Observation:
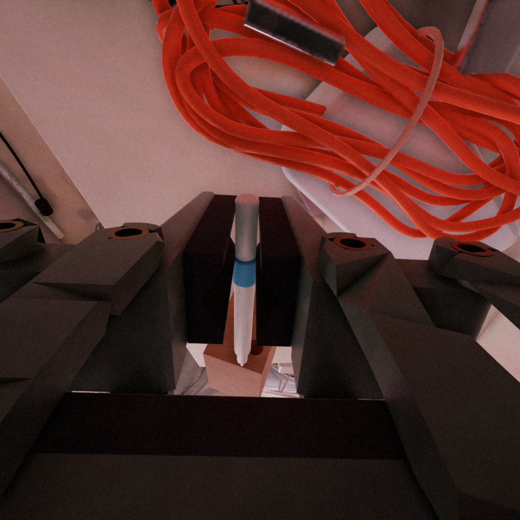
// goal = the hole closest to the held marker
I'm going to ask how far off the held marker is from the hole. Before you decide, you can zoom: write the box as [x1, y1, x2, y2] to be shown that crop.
[200, 340, 310, 450]
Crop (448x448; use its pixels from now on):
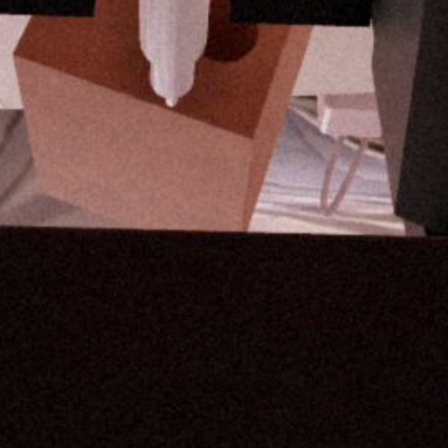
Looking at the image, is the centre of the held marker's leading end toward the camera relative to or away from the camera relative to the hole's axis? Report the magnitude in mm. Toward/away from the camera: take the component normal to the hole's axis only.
toward, 14 mm
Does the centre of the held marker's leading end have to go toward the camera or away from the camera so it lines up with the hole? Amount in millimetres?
away, 14 mm
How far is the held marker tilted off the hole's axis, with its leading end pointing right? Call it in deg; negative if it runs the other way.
0
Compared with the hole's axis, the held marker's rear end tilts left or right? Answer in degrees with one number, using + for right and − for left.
0
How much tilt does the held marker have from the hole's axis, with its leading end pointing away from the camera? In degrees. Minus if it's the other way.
-5
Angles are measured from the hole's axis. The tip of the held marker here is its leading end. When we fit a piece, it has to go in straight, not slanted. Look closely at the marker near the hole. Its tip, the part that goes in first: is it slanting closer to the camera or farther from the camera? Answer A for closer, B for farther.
A
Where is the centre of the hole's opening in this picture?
(224, 29)
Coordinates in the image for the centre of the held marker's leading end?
(171, 102)
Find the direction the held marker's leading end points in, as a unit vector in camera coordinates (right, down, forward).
[-0.06, 0.73, 0.68]
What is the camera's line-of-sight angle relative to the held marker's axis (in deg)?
28°
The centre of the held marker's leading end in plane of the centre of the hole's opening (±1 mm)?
no
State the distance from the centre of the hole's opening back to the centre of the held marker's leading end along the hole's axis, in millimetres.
6 mm
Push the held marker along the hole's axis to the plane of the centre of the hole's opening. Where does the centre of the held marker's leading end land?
(171, 121)
